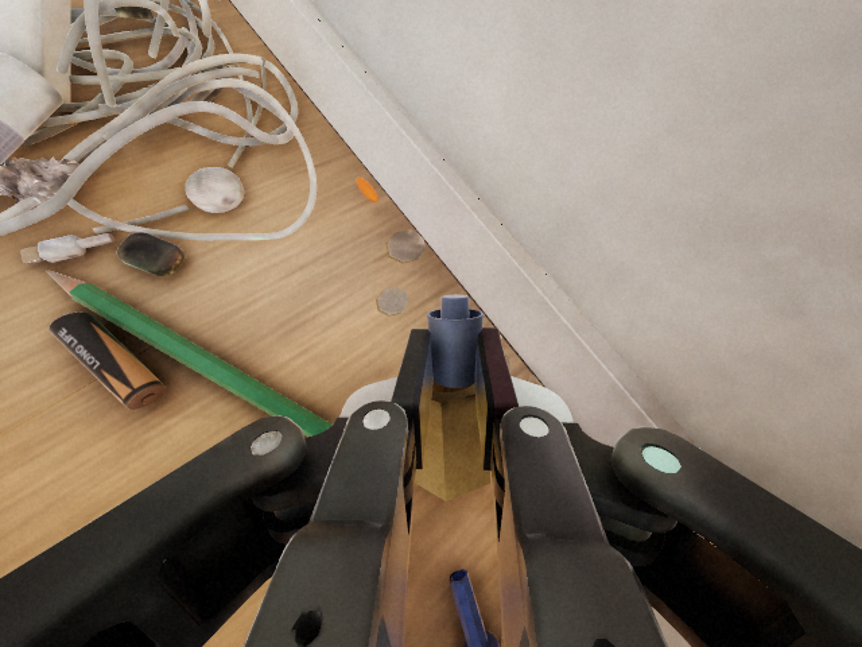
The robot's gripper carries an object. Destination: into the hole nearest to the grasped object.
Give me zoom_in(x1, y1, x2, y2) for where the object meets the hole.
zoom_in(300, 250, 560, 510)
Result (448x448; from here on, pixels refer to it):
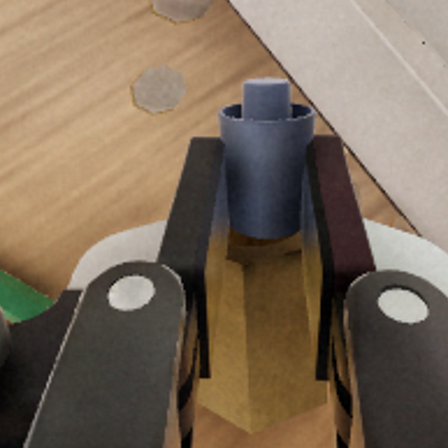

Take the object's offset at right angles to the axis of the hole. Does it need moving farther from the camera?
Yes.

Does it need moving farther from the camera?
Yes.

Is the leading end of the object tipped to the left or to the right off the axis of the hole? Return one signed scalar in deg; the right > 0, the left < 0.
-2

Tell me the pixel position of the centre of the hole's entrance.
(250, 221)

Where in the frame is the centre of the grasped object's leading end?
(267, 222)

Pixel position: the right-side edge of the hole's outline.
(301, 220)

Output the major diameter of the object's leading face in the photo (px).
76

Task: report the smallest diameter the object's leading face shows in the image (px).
32

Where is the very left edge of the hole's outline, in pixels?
(200, 223)

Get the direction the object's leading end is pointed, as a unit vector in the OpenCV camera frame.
[0.03, 0.97, 0.24]

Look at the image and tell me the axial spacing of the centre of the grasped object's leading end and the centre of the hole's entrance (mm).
7.2

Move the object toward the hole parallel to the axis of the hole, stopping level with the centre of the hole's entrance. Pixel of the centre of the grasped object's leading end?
(268, 254)

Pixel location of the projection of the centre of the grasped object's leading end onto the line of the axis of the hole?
(249, 192)
